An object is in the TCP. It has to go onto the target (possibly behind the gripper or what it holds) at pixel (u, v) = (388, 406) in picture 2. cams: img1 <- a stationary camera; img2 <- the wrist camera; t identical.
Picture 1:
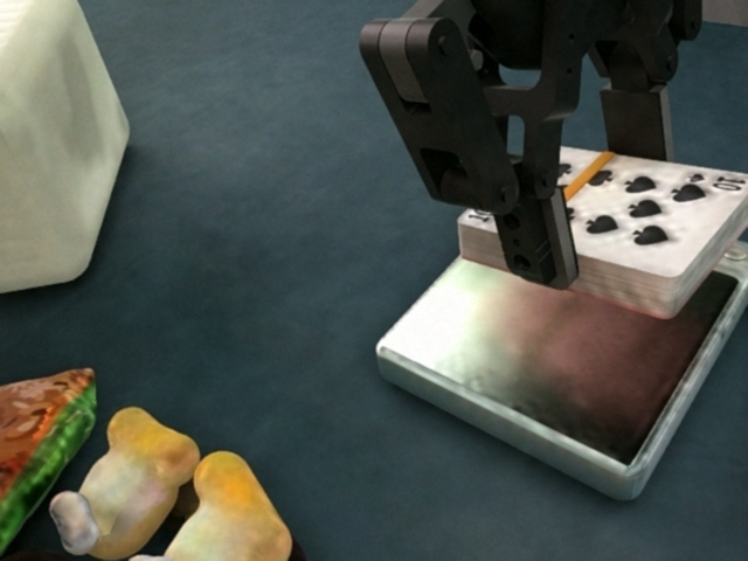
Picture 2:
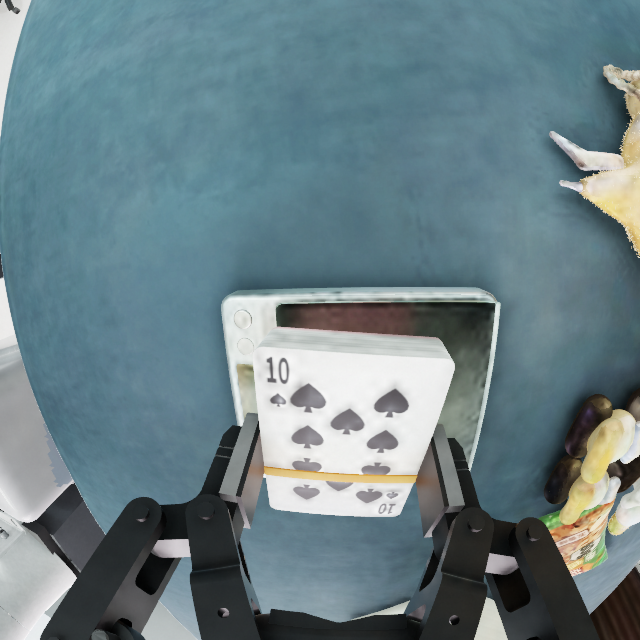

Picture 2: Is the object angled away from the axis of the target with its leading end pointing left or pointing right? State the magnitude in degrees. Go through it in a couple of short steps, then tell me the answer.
Leading end at (346, 428)
10 mm back along its center line: (346, 447)
If it were straight, that would be at (346, 443)
The difference has a component of 0.5 px left
At about 2.74 px/mm, that's 0.5 / 2.74 = 0.2 mm
Its back end leans asin(0.2 / 10) = 1° that way, so its leading end points right
So: Right, 1°
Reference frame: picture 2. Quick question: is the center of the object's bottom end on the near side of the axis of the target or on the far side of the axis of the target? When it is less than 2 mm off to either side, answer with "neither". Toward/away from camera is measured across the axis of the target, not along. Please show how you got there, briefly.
Picture 2: leading end at (346, 428), target at (388, 406)
Picture 1: leading end at (596, 239), target at (558, 313)
Let g be the gap along the axis, d the offset away from picture 2's camera, and s the offset to the right in picture 2
s ≈ -18.4 mm
In picture 2 it looks 5.1 mm out along the axis: 0.52 g + 0.85 d + 0.1 s = 5.1
In picture 1 it looks 12.2 mm across the axis (right is positive): -0.94 d - 0.34 s = 12.2
Solving: g = 23.7 mm, d = -6.3 mm
So: Near side
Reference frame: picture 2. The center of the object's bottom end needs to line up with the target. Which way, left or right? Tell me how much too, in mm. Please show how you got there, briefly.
Leading end at (346, 428), target at (388, 406)
Gap along the axis ≈ 23.9 mm
Pushed straight on, it lands at (347, 398)
Its miss has a component of 40.0 px left
Scale that way ≈ 2.18 px/mm
Offset = 40.0 / 2.18 = 18.3 mm
So: Right, 18.3 mm
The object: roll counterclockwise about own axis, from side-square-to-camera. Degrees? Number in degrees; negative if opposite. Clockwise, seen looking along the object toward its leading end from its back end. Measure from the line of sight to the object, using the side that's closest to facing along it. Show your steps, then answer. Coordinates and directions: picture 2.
Across its leading end, its midline runs from (271, 421) to (419, 430)
Square to the camera, that would run from (272, 425) to (420, 426)
So it's rolled about 4° clockwise
So: -4
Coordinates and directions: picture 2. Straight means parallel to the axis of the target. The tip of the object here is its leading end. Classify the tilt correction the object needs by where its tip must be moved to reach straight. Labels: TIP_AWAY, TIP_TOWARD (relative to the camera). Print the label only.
TIP_AWAY
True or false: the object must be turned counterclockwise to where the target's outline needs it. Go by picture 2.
True
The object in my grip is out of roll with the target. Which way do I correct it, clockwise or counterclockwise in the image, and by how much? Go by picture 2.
Counterclockwise, by 5°.
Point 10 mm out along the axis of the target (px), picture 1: (559, 294)
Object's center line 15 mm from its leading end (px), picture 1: (591, 204)
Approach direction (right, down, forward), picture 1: [0.14, 0.72, 0.68]
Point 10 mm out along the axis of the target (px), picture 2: (390, 417)
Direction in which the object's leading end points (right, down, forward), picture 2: [0.08, -0.44, 0.89]
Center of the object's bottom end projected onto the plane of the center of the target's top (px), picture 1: (592, 286)
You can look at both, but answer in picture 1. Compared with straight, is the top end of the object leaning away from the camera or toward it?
Away
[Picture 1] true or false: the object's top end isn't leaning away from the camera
false
